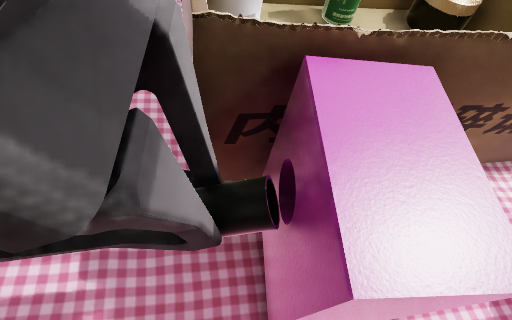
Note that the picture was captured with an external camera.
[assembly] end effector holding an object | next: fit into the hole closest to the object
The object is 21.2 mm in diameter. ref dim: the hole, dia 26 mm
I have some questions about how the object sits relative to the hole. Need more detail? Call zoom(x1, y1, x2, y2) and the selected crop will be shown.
zoom(170, 110, 330, 270)
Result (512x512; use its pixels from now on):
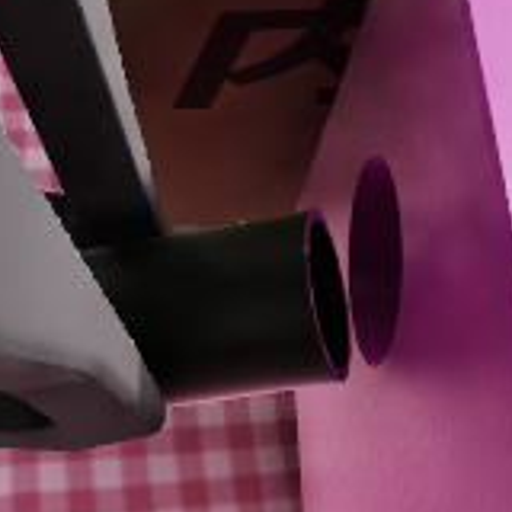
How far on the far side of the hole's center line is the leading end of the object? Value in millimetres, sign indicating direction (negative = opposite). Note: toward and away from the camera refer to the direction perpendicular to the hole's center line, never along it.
-0.2
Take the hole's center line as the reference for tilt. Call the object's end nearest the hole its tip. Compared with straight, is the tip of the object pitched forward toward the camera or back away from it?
The tip is pitched forward toward the camera.
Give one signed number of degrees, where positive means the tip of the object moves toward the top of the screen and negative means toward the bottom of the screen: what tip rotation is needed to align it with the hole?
-10
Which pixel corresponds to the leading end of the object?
(329, 293)
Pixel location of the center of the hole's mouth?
(372, 259)
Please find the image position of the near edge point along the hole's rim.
(402, 258)
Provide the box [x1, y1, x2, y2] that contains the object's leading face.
[305, 208, 350, 382]
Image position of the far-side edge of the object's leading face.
(344, 286)
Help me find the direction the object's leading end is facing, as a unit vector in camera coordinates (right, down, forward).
[0.96, -0.19, -0.23]
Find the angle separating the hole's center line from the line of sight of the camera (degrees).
75 degrees
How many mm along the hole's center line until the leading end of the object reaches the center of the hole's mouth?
5.4 mm
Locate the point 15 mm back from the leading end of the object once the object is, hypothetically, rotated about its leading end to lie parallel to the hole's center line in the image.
(206, 292)
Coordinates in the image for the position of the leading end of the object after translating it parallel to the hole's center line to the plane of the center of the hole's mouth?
(372, 294)
